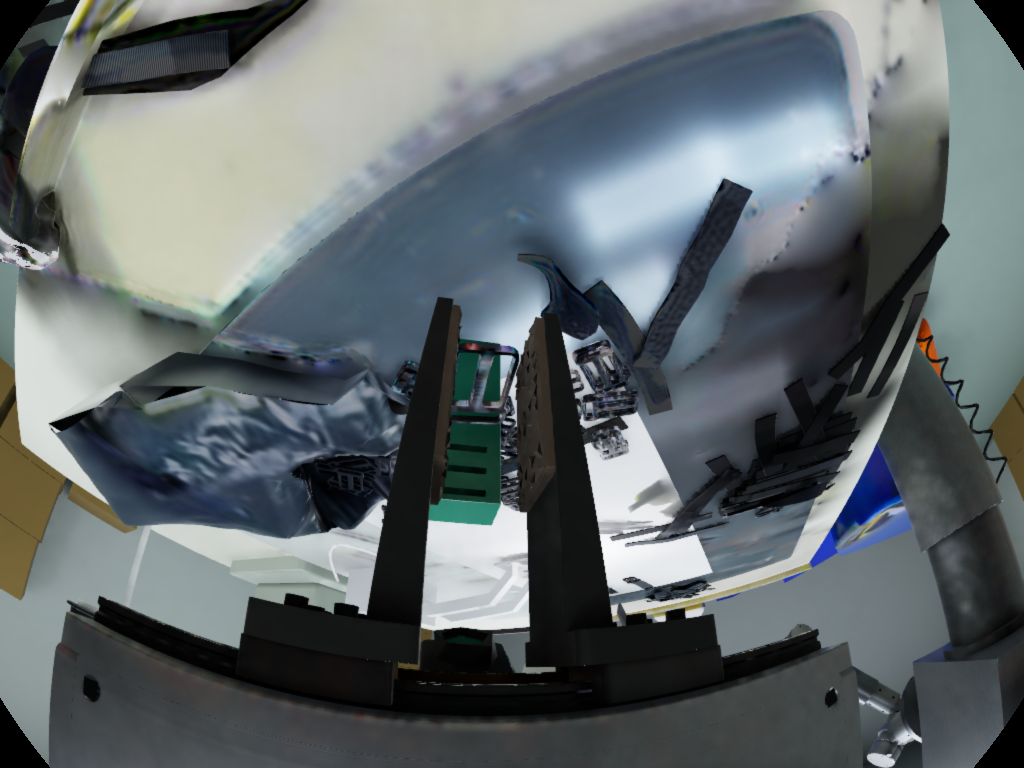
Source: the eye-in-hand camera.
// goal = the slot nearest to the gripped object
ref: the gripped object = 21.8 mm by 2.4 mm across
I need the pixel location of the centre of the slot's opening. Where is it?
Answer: (459, 468)
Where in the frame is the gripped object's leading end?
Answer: (471, 421)
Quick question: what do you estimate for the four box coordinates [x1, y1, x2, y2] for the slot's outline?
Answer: [432, 462, 486, 474]
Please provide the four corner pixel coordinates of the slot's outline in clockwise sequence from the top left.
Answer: (432, 462), (486, 468), (486, 474), (432, 469)
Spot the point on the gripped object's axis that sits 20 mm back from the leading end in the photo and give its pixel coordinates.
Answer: (480, 383)
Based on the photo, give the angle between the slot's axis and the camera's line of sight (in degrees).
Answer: 29
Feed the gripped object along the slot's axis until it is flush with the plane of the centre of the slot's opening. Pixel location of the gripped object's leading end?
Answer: (461, 468)
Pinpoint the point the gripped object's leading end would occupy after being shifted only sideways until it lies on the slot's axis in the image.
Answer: (469, 421)
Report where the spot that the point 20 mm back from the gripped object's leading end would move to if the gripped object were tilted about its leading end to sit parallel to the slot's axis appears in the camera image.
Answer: (479, 384)
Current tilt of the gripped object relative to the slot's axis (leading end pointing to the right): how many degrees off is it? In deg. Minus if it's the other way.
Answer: 0
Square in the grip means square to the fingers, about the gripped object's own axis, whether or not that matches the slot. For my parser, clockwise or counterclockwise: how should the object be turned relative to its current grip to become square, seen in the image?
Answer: clockwise
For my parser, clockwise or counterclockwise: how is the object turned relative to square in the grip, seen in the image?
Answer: counterclockwise
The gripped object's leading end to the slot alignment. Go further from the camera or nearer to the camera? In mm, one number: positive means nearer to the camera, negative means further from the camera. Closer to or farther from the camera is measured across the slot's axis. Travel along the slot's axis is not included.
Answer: 0
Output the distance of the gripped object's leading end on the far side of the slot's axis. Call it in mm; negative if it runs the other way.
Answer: 0
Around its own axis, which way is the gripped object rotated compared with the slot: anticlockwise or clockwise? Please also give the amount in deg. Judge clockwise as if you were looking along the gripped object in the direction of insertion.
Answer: 5° anticlockwise
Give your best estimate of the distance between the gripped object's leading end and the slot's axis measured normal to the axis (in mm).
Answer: 1
